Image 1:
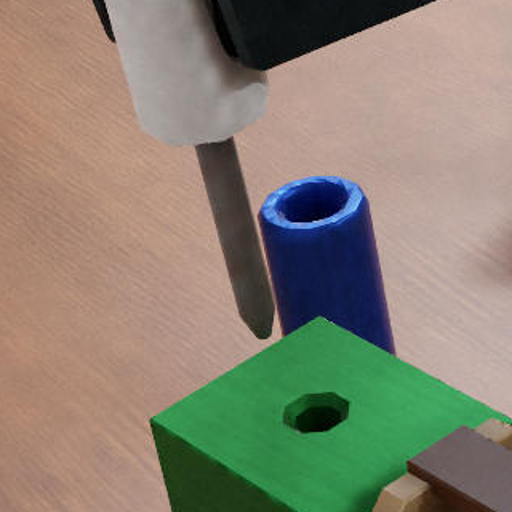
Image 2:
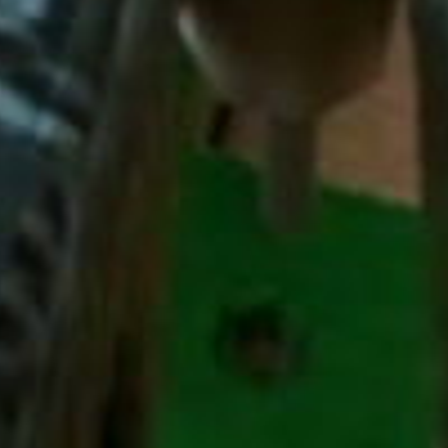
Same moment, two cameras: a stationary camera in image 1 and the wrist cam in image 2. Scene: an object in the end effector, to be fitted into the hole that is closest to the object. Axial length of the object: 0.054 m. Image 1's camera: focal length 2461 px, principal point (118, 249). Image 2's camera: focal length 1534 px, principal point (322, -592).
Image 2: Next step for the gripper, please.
Tilt the object's rear end 3° toward the viewer, pivoting on its lower end. Move the object 2.1 mm to the left and 3.8 mm toward the viewer. Then guide it straight in.
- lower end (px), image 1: (264, 336)
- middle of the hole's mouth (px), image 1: (316, 412)
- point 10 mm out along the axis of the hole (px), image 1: (302, 345)
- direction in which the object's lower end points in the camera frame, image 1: [0.24, 0.80, 0.55]
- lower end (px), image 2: (288, 230)
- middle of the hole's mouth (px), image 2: (260, 338)
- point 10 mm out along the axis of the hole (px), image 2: (260, 296)
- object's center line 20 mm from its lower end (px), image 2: (290, 106)
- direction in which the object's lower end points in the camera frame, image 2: [-0.02, 0.79, 0.62]
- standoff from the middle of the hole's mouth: 13.2 mm
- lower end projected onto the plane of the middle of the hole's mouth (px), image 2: (286, 290)
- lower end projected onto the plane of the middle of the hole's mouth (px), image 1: (283, 425)
